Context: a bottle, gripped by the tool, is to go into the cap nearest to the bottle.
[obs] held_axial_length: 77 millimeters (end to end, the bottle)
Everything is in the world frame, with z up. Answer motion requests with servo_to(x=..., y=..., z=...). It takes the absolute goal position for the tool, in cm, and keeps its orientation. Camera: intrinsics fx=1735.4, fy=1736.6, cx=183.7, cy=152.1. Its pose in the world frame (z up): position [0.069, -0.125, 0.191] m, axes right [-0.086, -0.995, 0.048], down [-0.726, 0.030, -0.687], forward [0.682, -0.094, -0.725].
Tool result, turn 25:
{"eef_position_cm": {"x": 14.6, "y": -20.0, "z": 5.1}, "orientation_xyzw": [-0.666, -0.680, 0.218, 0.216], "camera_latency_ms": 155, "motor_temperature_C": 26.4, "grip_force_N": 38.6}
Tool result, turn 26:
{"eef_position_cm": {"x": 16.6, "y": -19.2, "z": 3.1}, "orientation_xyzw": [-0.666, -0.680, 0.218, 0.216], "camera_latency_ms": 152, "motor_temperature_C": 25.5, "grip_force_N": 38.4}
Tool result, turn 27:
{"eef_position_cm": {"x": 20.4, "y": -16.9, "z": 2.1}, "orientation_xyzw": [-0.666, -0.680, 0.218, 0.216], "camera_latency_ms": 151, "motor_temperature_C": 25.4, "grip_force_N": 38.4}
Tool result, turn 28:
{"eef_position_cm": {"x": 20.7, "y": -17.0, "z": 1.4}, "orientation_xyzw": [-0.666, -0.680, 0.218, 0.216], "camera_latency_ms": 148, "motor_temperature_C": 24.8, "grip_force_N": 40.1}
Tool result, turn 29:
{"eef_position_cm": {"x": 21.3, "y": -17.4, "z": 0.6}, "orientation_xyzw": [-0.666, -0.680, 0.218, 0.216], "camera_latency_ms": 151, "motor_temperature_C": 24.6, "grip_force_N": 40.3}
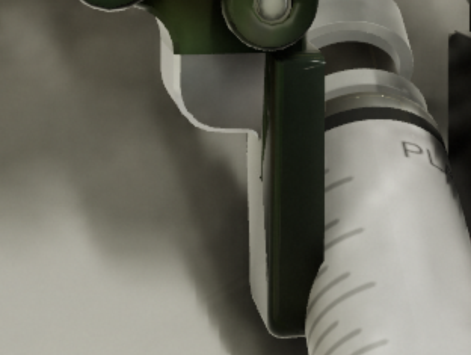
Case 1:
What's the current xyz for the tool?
{"x": 21.3, "y": -17.4, "z": 0.6}

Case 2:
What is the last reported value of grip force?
40.3 N

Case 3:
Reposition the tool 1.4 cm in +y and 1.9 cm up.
servo_to(x=21.3, y=-16.0, z=2.5)
